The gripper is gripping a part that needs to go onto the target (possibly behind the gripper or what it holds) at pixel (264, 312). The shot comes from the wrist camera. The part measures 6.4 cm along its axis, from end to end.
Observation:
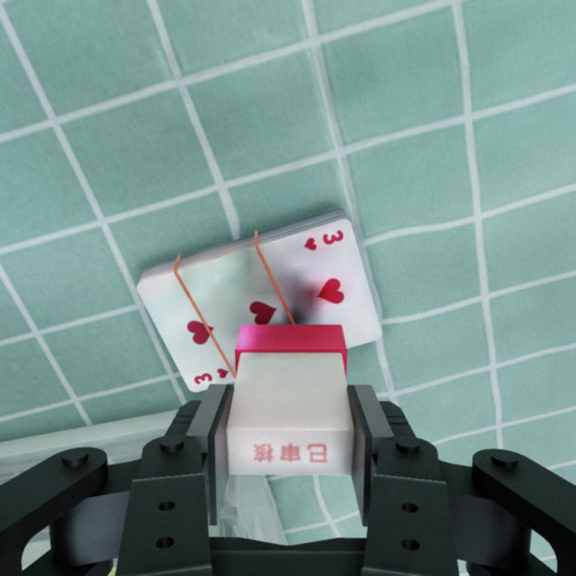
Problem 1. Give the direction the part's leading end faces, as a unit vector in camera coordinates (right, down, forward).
[0.01, -0.34, 0.94]

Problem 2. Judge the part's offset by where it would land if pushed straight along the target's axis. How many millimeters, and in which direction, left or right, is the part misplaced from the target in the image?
9.5 mm, right

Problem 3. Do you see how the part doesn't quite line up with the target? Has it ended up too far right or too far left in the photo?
It's ended up too far right.

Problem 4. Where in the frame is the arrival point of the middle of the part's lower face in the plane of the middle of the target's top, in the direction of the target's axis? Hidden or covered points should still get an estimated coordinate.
(289, 324)

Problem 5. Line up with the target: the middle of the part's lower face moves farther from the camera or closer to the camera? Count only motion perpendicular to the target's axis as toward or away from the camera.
closer

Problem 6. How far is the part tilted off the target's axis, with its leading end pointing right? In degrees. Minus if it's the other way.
3

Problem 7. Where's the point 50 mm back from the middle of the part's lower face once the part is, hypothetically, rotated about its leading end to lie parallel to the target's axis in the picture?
(301, 441)

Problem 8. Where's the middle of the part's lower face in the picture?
(291, 345)

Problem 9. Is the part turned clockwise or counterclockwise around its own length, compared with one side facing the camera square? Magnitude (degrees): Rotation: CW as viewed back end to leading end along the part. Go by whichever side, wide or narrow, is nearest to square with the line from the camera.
counterclockwise, 1°

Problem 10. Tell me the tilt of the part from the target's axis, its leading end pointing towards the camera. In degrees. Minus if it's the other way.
-8

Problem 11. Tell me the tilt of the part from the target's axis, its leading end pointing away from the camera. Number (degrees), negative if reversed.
8

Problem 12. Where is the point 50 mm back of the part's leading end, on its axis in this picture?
(290, 422)

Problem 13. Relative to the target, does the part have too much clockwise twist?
Yes.

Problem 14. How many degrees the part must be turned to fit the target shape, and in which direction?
18° counterclockwise

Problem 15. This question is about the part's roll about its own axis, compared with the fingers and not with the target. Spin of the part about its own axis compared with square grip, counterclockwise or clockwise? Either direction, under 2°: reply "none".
none
